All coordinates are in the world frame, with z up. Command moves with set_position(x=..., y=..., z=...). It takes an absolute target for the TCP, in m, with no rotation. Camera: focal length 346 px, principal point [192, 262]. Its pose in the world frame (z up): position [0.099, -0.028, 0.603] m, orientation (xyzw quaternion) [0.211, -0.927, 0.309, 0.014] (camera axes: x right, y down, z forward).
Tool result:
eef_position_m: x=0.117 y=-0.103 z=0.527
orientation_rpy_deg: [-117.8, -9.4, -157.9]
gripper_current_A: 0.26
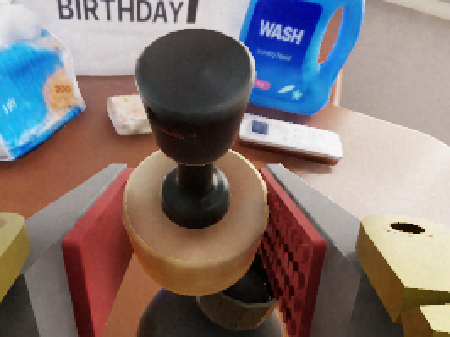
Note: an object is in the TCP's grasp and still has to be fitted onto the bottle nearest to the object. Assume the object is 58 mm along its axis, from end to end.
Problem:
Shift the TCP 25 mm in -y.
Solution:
set_position(x=0.117, y=-0.128, z=0.527)
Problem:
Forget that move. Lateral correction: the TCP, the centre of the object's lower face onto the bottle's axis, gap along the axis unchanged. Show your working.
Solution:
Now at x=0.117 y=-0.103 z=0.527
Move by x=-0.019 y=-0.010 z=0.000
x: 0.117 - 0.019 = 0.098
y: -0.103 - 0.010 = -0.113
z: 0.527 + 0.000 = 0.527
So: set_position(x=0.098, y=-0.113, z=0.527)
